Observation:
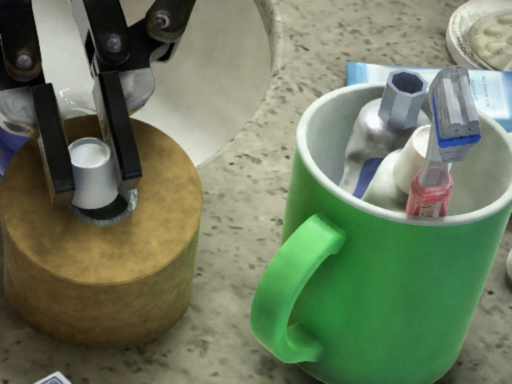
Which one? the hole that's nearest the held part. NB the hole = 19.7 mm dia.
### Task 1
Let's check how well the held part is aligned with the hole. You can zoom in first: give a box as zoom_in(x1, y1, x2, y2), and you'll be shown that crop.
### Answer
zoom_in(30, 130, 160, 260)
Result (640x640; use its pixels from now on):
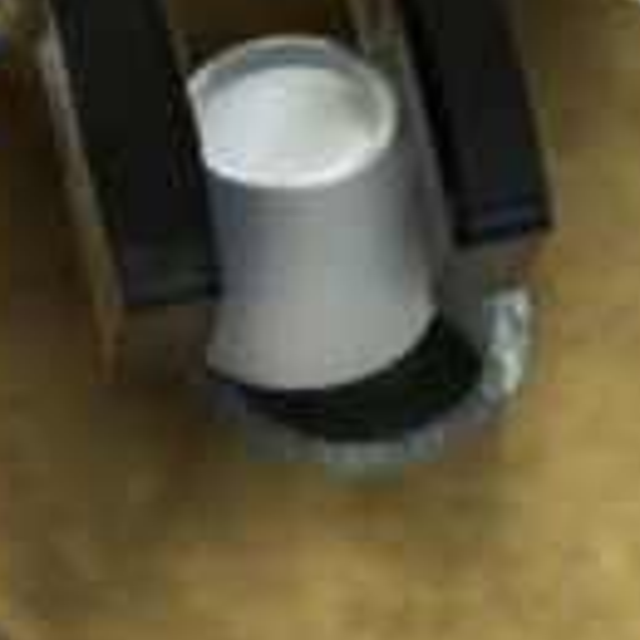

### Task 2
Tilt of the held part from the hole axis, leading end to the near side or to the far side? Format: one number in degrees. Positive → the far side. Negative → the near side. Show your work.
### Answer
Leading end at (305, 300)
10 mm back along its center line: (296, 195)
If it were straight, that would be at (304, 221)
The difference has a component of 28.6 px to the far side
At about 12.38 px/mm, that's 28.6 / 12.38 = 2.3 mm
Its rear end leans asin(2.3 / 10) = 13° that way, so its leading end points to the near side
Answer: -13

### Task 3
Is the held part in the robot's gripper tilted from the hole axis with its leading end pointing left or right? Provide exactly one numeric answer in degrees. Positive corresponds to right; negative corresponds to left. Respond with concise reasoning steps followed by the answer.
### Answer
Leading end at (305, 300)
10 mm back along its center line: (296, 195)
If it were straight, that would be at (304, 221)
The difference has a component of 8.1 px left
At about 14.85 px/mm, that's 8.1 / 14.85 = 0.5 mm
Its rear end leans asin(0.5 / 10) = 3° that way, so its leading end points right
Answer: +3
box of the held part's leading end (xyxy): [172, 209, 437, 394]
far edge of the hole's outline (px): (353, 203)
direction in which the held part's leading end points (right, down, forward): [-0.03, 0.71, 0.70]
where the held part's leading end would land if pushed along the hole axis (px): (305, 324)
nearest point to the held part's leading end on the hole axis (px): (353, 297)
